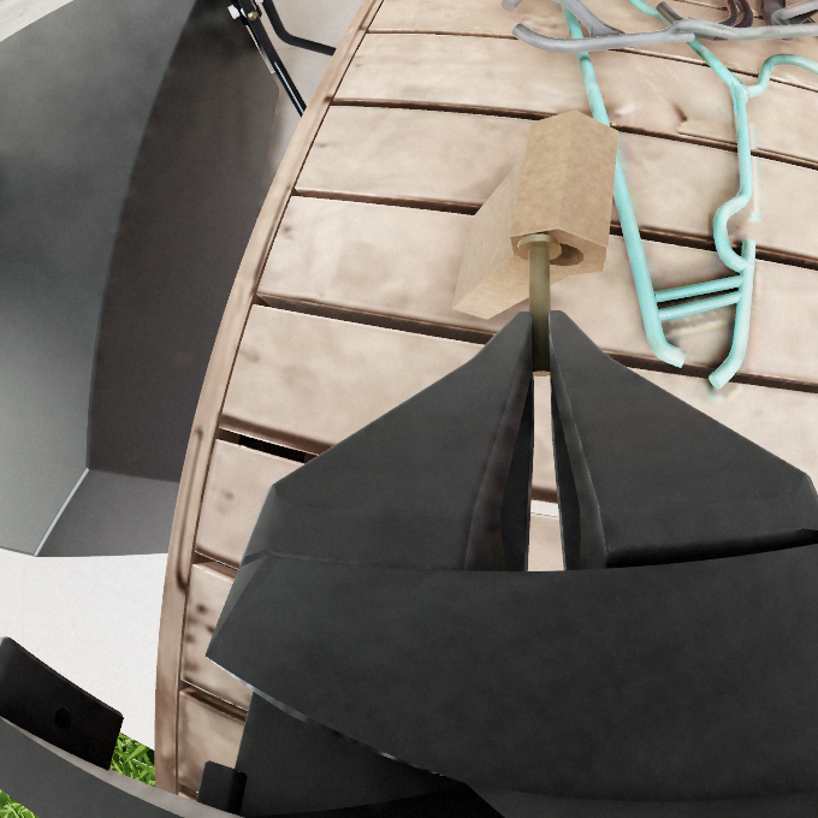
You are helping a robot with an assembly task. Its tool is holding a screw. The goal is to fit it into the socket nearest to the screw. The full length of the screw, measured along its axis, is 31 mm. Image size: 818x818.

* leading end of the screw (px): (538, 239)
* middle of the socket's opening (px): (558, 254)
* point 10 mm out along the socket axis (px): (552, 293)
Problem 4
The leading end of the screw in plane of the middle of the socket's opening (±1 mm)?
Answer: yes
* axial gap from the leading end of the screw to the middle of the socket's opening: 0.7 mm
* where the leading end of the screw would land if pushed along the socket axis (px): (539, 237)
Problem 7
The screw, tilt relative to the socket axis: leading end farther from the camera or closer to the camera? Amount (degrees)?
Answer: 1° farther
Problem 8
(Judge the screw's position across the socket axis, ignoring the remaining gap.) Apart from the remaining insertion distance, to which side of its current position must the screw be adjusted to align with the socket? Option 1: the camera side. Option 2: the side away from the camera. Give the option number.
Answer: 2
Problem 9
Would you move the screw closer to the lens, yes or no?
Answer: No
